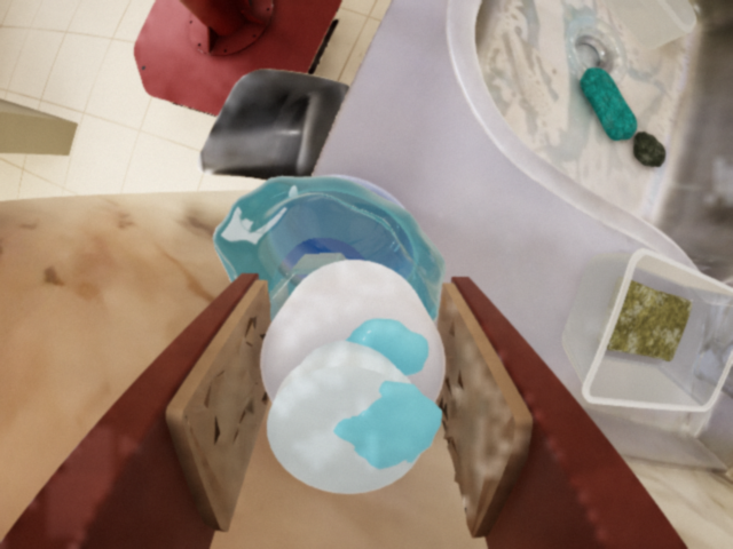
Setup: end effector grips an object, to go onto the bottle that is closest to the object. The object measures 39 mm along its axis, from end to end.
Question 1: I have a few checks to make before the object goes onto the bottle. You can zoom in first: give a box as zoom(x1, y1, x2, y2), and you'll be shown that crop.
zoom(190, 190, 500, 500)
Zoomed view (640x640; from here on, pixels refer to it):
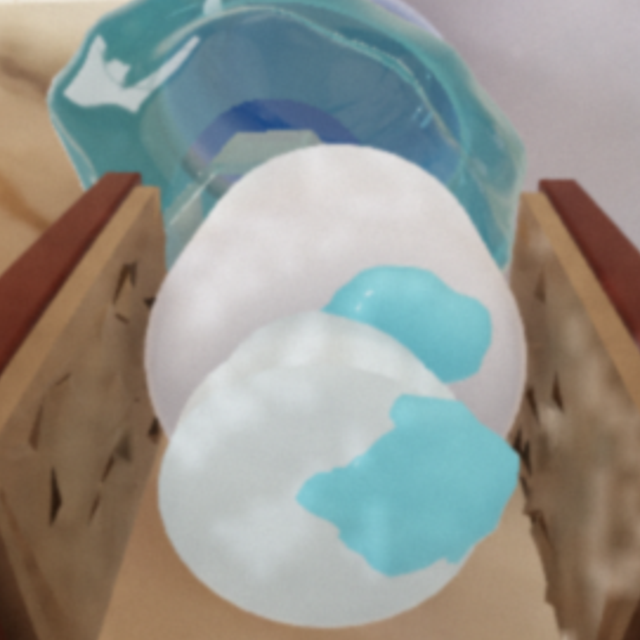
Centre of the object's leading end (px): (338, 293)
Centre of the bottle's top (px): (259, 266)
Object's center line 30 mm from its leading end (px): (332, 439)
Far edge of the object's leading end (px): (308, 422)
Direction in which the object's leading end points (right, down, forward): [-0.02, -0.18, 0.98]
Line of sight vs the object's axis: 19°
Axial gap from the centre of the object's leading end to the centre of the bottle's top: 7.0 mm
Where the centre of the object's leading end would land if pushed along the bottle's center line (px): (340, 270)
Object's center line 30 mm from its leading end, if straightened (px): (328, 454)
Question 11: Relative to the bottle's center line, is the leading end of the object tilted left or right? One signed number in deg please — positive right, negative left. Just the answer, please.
0
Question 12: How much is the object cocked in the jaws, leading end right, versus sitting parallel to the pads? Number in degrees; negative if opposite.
0
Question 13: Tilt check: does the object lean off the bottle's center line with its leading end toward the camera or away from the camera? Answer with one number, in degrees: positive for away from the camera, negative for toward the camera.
2
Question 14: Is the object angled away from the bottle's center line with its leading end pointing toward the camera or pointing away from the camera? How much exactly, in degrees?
Away, 2°
